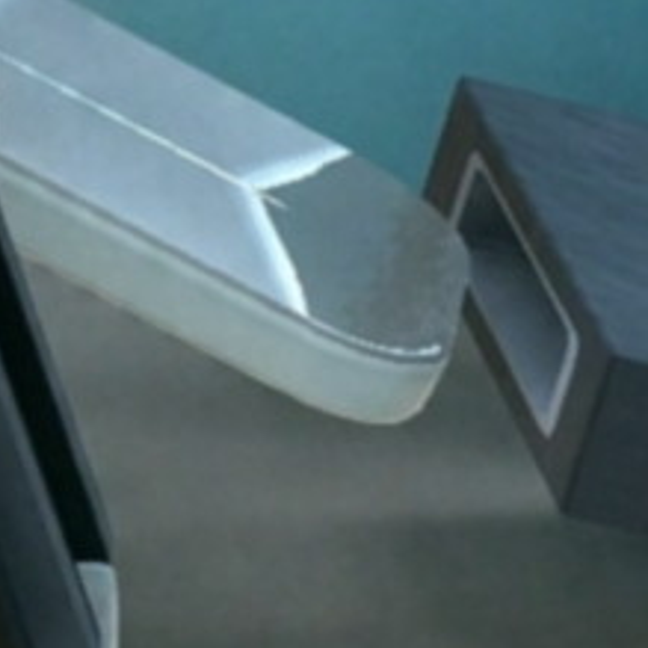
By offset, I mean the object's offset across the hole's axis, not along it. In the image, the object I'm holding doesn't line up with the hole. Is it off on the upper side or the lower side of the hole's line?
lower
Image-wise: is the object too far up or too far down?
Too far down
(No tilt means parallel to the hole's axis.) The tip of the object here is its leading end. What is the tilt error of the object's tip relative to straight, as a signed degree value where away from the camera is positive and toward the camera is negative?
-9°
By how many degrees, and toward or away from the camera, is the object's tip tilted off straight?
9 degrees, toward the camera.
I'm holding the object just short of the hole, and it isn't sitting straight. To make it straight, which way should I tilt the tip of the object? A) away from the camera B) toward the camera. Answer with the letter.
A
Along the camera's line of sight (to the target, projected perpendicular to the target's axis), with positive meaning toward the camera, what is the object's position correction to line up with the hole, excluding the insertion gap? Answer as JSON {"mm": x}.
{"mm": -11.1}
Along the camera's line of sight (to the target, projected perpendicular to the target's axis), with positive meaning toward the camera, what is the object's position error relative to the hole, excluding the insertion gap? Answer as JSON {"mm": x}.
{"mm": 11.1}
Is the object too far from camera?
No
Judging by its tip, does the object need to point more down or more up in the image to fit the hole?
up
